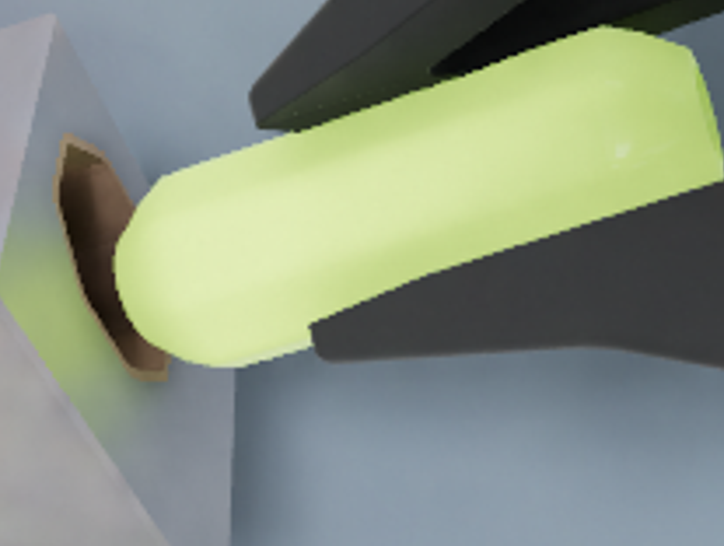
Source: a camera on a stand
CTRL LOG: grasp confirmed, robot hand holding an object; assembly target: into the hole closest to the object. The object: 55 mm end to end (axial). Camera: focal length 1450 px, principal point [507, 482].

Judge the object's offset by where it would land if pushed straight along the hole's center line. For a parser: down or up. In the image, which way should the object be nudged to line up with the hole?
up
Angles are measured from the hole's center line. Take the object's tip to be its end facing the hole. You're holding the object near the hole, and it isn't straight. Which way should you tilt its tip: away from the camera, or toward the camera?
toward
